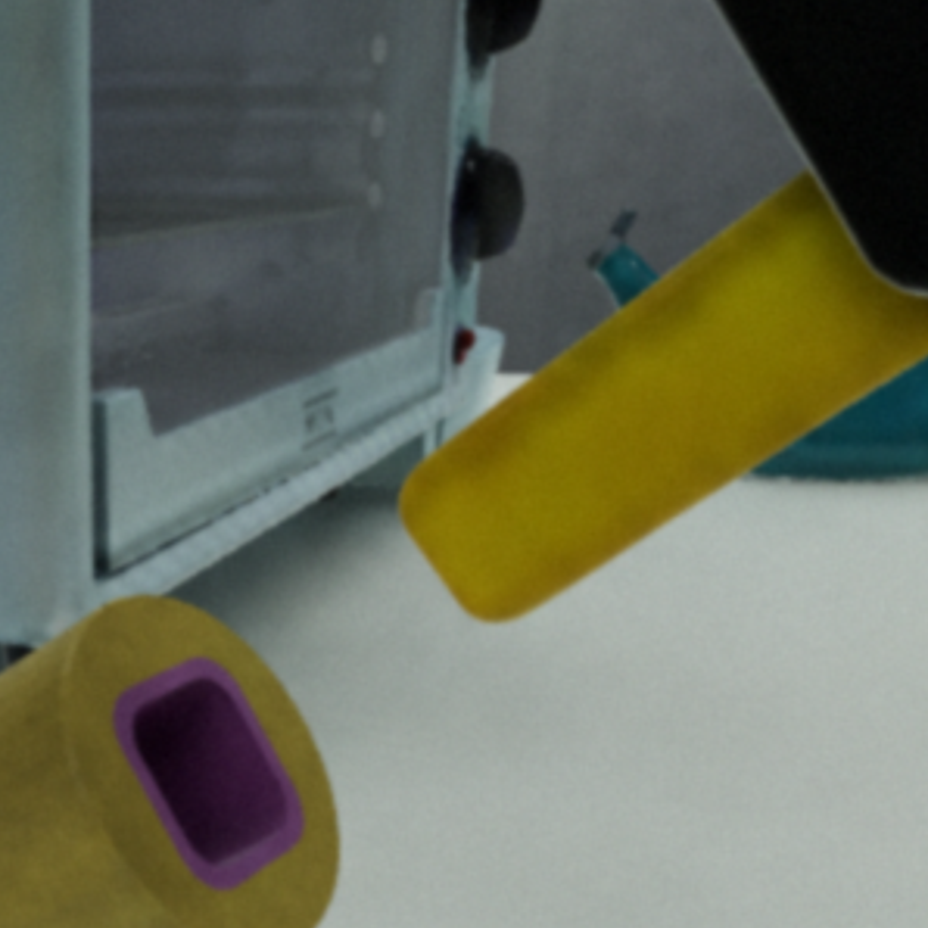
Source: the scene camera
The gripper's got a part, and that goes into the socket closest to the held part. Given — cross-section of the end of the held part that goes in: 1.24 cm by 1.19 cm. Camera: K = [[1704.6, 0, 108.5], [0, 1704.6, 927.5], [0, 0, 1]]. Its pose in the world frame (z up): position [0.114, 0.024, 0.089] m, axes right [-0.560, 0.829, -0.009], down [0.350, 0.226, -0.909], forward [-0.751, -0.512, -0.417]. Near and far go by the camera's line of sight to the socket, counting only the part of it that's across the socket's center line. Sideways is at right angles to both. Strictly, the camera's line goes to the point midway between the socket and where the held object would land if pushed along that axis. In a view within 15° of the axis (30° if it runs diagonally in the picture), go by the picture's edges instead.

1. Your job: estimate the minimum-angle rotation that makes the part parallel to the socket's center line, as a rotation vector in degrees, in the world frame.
[-4, 0, -1]

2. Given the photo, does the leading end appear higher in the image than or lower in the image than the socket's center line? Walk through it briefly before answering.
Leading end at (450, 552), socket at (213, 770)
Gap along the axis ≈ 25.7 mm
Pushed straight in, it lands at (177, 712)
Its miss has a component of 67.6 px up in the image
Scale that way ≈ 13.14 px/mm
Offset = 67.6 / 13.14 = 5.1 mm
So: Higher

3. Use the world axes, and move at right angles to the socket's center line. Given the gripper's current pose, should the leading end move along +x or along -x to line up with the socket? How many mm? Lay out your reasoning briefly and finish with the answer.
Move down in the image ≈ 5.1 mm, along [-0.02, 0.57, -0.82]
Move farther from the camera ≈ 0.4 mm, along [-1.00, -0.01, 0.02]
x: 5.1 × -0.02 + 0.4 × -1.0 = -0.5 mm
So: 0.5 mm -x

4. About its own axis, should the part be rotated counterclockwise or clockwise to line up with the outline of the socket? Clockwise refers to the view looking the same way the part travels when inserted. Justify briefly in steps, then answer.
Across its leading end, its midline runs from (402, 484) to (498, 619)
Matched to the socket, that would run from (406, 481) to (494, 621)
So it's rolled about 7° counterclockwise
So: Clockwise

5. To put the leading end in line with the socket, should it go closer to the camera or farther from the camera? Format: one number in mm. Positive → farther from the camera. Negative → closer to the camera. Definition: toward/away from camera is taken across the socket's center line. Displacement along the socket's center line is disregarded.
0.4

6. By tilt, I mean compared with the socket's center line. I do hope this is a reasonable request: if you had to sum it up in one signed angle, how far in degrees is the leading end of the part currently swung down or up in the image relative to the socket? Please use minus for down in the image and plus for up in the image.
-4°

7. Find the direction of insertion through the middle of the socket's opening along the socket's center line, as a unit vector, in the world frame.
[0.00, -0.82, -0.57]
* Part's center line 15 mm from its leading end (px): (643, 416)
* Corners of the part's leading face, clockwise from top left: (373, 507), (429, 462), (521, 593), (473, 646)
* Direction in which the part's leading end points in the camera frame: [-0.65, 0.40, 0.65]
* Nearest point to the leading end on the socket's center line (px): (489, 619)
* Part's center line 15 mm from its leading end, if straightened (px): (651, 434)
